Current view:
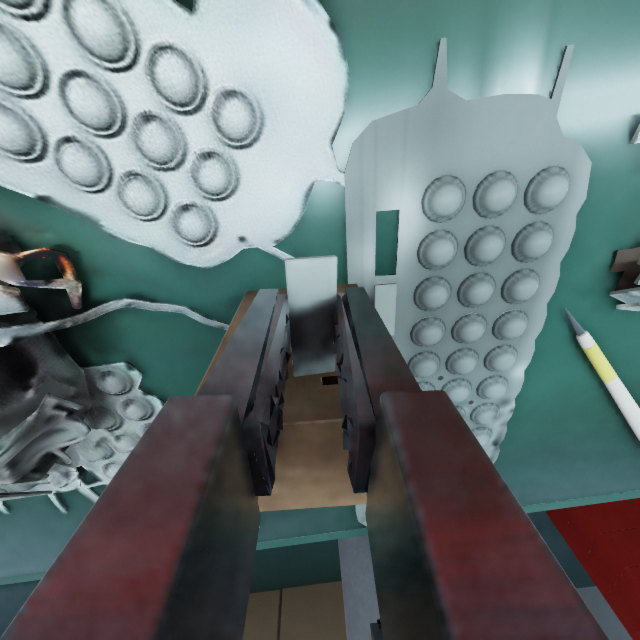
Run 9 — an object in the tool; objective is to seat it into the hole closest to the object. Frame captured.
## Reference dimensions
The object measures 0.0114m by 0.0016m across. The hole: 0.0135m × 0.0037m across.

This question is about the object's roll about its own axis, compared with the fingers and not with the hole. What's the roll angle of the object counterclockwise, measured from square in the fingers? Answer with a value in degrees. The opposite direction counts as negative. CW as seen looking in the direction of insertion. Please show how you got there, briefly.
Across its leading end, its midline runs from (293, 375) to (334, 370)
Square in the fingers, that would run from (293, 373) to (335, 372)
So it's rolled about 10° counterclockwise
Answer: 10
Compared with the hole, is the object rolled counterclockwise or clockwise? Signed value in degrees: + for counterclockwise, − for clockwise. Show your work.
Across its leading end, its midline runs from (293, 375) to (334, 370)
Matched to the hole, that would run from (293, 373) to (335, 372)
So it's rolled about 9° counterclockwise
Answer: 9
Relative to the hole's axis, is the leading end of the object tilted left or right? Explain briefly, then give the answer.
Leading end at (314, 372)
30 mm back along its center line: (311, 266)
If it were straight, that would be at (303, 265)
The difference has a component of 7.5 px right
At about 4.54 px/mm, that's 7.5 / 4.54 = 1.7 mm
Its tail end leans asin(1.7 / 30) = 3° that way, so its leading end points left
Answer: left
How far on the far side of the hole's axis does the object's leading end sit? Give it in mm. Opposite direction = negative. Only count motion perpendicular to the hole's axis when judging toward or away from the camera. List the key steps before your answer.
Leading end at (314, 372), hole at (344, 379)
Gap along the axis ≈ 5.9 mm
Pushed straight in, it lands at (316, 389)
Its miss has a component of 8.2 px to the near side
Scale that way ≈ 2.37 px/mm
Offset = 8.2 / 2.37 = 3.5 mm
Answer: -3.5
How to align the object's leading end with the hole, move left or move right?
right
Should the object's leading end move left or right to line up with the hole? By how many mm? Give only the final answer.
right, 8.2 mm
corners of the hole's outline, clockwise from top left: (320, 376), (366, 373), (368, 381), (321, 385)
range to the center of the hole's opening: 8.6 cm
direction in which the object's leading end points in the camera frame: [0.01, 0.87, 0.50]
